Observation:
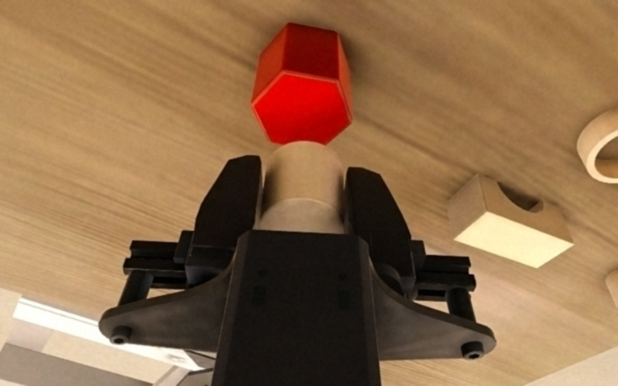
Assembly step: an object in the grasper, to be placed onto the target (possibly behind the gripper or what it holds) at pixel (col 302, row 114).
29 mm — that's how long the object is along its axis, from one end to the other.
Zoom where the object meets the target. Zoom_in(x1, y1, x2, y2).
zoom_in(200, 30, 430, 260)
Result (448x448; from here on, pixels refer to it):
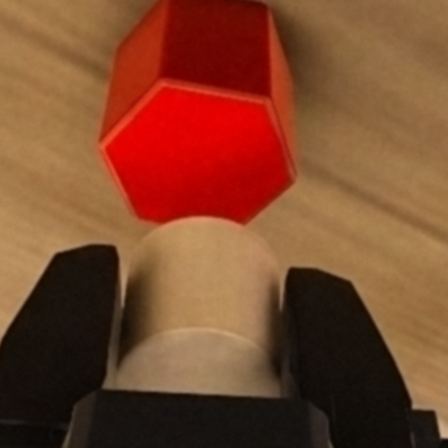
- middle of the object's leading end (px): [204, 272]
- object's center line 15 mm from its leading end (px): [201, 328]
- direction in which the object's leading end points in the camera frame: [0.03, -0.71, 0.70]
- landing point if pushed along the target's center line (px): [209, 184]
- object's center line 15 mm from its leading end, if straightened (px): [200, 329]
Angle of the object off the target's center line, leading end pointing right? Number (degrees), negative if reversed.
0
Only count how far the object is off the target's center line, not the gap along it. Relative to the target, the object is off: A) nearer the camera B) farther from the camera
B
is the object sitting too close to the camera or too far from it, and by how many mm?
too far from the camera, 5.0 mm
